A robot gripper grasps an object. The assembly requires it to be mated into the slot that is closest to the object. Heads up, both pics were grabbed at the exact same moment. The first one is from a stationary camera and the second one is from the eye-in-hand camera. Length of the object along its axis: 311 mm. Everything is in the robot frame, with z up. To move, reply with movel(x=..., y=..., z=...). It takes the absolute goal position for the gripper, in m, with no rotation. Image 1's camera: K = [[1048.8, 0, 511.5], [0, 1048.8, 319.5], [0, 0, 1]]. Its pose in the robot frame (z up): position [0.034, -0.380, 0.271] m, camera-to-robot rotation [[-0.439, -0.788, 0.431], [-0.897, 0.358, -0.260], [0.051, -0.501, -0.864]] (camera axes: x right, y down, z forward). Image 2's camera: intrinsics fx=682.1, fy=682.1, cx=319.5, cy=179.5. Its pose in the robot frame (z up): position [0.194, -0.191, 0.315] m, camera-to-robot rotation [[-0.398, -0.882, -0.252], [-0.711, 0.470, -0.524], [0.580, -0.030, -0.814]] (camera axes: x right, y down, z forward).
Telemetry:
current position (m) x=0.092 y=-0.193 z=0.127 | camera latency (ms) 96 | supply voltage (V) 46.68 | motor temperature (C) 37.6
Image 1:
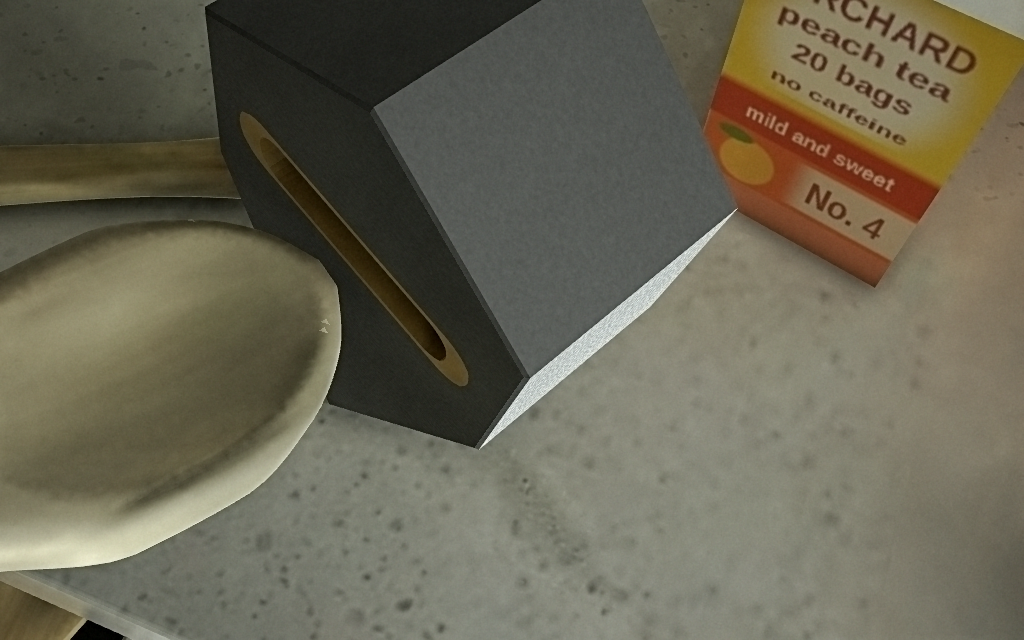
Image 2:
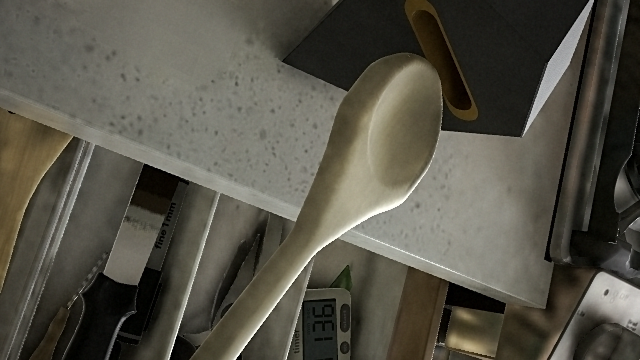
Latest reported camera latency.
96 ms
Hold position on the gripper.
movel(x=0.092, y=-0.193, z=0.127)
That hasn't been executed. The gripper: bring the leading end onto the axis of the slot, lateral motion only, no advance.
movel(x=0.093, y=-0.193, z=0.129)
